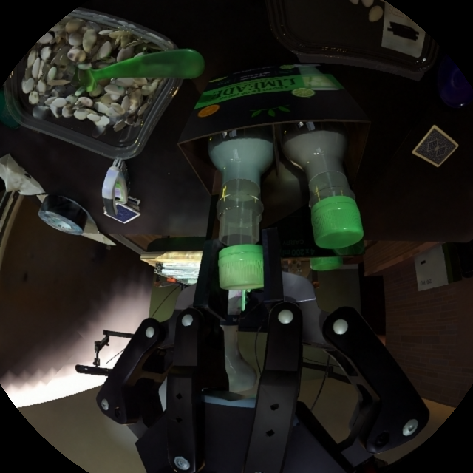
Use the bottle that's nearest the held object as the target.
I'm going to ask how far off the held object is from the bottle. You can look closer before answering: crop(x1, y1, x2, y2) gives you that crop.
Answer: crop(180, 210, 280, 310)
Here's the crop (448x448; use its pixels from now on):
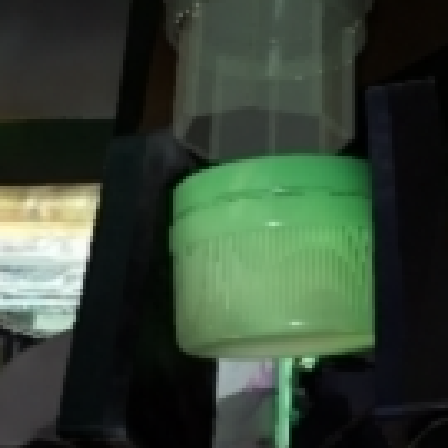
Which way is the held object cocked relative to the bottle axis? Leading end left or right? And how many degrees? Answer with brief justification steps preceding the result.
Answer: Leading end at (283, 190)
10 mm back along its center line: (289, 277)
If it were straight, that would be at (280, 277)
The difference has a component of 9.2 px right
At about 9.17 px/mm, that's 9.2 / 9.17 = 1.0 mm
Its tail end leans asin(1.0 / 10) = 6° that way, so its leading end points left
=> 6 degrees left
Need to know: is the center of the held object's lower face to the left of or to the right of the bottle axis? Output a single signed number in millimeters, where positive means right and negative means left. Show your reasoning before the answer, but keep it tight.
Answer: Leading end at (283, 190), bottle at (260, 138)
Gap along the axis ≈ 5.6 mm
Pushed straight on, it lands at (285, 144)
Its miss has a component of 24.6 px right
Scale that way ≈ 8.78 px/mm
Offset = 24.6 / 8.78 = 2.8 mm
=> +2.8
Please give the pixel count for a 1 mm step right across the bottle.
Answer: 8.8
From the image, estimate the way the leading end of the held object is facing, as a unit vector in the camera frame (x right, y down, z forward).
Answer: [-0.05, -0.93, 0.37]
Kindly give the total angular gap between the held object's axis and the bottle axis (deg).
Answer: 6
